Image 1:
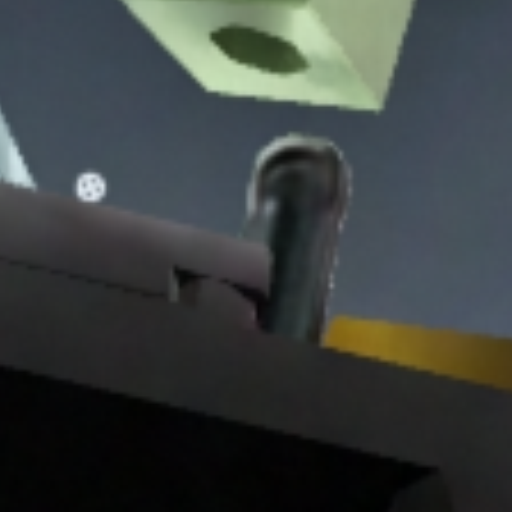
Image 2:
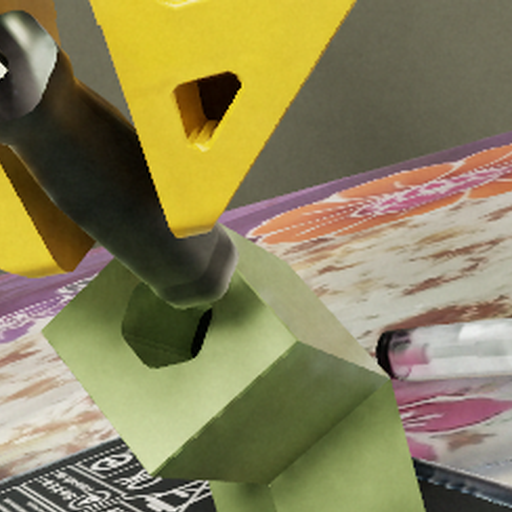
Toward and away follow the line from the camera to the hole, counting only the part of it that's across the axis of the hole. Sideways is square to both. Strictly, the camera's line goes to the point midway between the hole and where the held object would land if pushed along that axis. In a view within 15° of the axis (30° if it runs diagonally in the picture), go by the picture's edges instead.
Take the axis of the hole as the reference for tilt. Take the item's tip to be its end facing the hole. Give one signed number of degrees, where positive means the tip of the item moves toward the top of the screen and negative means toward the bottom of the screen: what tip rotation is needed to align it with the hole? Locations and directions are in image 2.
8
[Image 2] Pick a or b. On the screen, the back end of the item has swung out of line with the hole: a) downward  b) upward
b
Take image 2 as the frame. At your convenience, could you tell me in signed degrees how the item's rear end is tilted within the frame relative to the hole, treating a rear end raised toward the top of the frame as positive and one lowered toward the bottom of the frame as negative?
+8°
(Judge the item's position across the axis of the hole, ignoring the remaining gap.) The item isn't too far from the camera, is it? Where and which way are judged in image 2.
No, it isn't.
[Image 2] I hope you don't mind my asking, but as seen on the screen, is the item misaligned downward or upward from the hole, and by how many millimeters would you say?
Upward, 6.5 mm
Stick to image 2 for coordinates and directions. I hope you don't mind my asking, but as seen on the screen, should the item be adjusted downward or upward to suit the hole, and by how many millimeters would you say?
Downward, 6.5 mm
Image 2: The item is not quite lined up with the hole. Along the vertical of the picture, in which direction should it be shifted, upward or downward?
Downward
